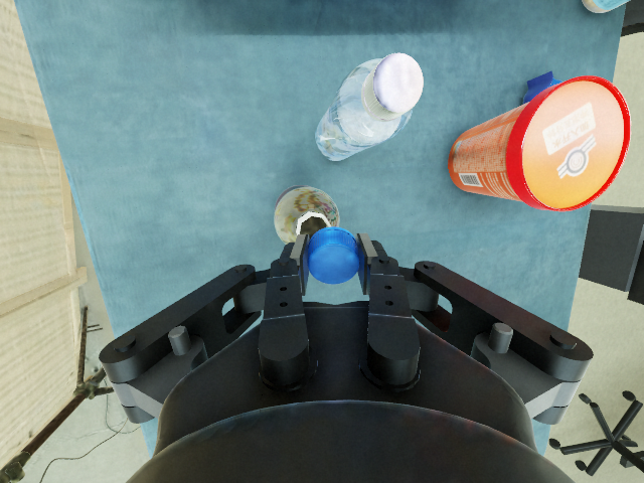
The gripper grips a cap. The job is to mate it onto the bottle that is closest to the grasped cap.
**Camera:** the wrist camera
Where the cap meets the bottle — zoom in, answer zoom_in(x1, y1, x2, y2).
zoom_in(270, 210, 380, 320)
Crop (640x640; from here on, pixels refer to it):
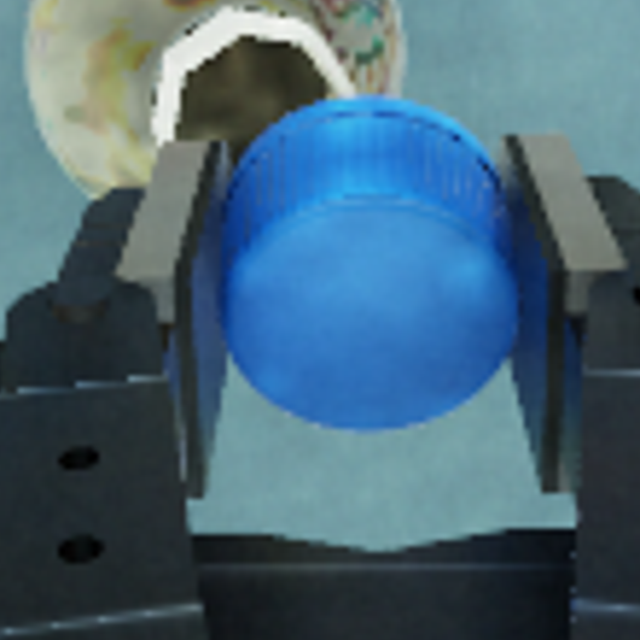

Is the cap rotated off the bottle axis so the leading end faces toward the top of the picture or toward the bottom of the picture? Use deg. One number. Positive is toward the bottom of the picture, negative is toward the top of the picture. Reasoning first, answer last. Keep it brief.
Leading end at (364, 220)
10 mm back along its center line: (367, 275)
If it were straight, that would be at (383, 245)
The difference has a component of 31.4 px toward the bottom of the picture
At about 9.59 px/mm, that's 31.4 / 9.59 = 3.3 mm
Its back end leans asin(3.3 / 10) = 19° that way, so its leading end points toward the top of the picture
So: -19

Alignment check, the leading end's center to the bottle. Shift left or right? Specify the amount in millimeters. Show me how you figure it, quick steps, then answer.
Leading end at (364, 220), bottle at (260, 123)
Gap along the axis ≈ 23.2 mm
Pushed straight on, it lands at (327, 174)
Its miss has a component of 67.0 px right
Scale that way ≈ 8.09 px/mm
Offset = 67.0 / 8.09 = 8.3 mm
So: left, 8.3 mm

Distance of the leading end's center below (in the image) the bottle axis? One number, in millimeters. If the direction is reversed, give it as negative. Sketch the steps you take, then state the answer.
Leading end at (364, 220), bottle at (260, 123)
Gap along the axis ≈ 23.2 mm
Pushed straight on, it lands at (327, 174)
Its miss has a component of 52.8 px toward the bottom of the picture
Scale that way ≈ 8.09 px/mm
Offset = 52.8 / 8.09 = 6.5 mm
So: 6.5

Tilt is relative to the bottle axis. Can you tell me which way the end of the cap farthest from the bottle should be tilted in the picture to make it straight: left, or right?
Right

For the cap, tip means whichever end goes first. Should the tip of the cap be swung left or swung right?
It should be swung left.
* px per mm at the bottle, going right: 8.2
